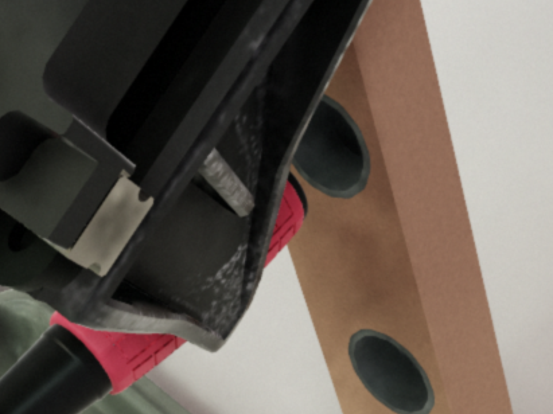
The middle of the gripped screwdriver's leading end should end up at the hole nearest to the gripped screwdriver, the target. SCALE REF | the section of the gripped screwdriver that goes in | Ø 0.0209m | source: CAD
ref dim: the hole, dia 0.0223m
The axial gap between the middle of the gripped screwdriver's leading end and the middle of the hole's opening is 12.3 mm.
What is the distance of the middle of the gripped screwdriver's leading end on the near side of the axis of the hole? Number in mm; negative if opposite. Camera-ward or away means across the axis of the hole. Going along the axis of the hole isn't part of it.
-3.1
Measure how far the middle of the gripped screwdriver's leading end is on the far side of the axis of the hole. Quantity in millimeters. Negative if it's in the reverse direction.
3.1
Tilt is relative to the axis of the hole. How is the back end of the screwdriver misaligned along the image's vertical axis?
Tilted down
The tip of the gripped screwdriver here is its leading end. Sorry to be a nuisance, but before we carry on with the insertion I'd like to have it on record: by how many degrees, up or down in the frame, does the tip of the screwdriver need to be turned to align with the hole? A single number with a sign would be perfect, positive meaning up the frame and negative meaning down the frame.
-6°
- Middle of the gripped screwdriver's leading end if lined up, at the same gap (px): (282, 171)
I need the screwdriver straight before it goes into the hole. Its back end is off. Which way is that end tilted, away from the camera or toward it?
Away from the camera.
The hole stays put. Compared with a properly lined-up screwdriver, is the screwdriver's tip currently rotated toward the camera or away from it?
The tip is rotated 4° toward the camera.
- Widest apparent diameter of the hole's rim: 104 px
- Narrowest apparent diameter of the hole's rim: 64 px
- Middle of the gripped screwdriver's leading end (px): (280, 184)
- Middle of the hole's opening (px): (322, 144)
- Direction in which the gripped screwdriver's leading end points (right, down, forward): [0.69, -0.60, 0.41]
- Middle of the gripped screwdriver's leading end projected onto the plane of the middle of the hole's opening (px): (319, 157)
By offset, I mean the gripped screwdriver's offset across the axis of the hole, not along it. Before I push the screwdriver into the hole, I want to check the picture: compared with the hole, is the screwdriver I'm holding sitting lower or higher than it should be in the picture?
lower
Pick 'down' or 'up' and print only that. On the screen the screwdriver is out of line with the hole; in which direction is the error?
down
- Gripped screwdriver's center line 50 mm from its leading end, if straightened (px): (92, 312)
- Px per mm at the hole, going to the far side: 2.9
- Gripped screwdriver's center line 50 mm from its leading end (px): (105, 337)
